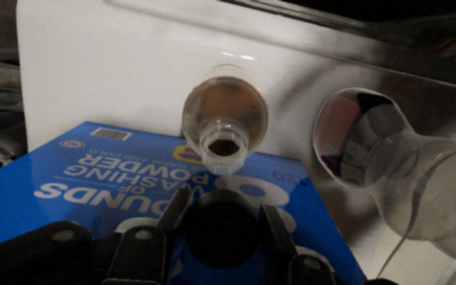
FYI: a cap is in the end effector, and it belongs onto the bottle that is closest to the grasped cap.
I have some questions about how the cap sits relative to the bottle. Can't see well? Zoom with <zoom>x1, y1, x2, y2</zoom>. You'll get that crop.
<zoom>110, 85, 310, 285</zoom>
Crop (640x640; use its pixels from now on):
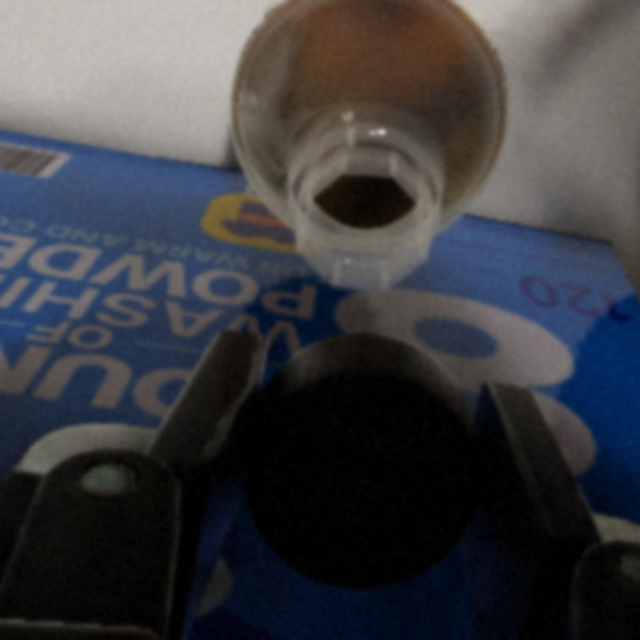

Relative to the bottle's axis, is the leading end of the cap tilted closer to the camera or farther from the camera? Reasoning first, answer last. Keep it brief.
If it were straight, the cap would be seen about 39° from end-on
It's seen about 27° from end-on
Its tail end leans 39 - 27 = 12° closer to the camera, so its leading end points farther from the camera
Final answer: Farther

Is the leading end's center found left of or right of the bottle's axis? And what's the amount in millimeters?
Right, 1.3 mm

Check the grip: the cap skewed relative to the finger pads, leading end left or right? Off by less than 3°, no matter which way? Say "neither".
neither

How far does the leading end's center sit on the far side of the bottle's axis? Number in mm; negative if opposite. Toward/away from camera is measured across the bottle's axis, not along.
14.2

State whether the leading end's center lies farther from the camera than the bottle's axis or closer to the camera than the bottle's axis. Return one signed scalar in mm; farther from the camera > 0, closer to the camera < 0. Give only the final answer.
14.2

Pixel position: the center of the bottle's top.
(364, 231)

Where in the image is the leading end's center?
(362, 436)

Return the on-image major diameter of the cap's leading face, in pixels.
219 px

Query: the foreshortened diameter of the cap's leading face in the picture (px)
203 px

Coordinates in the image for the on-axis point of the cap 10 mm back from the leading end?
(362, 474)

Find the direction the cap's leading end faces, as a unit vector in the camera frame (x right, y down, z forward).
[-0.01, -0.17, 0.99]

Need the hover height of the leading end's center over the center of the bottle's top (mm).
35.9 mm

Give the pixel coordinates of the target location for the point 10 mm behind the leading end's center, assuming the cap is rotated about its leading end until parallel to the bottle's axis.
(360, 488)

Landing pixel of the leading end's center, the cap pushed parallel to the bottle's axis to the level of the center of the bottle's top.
(368, 304)
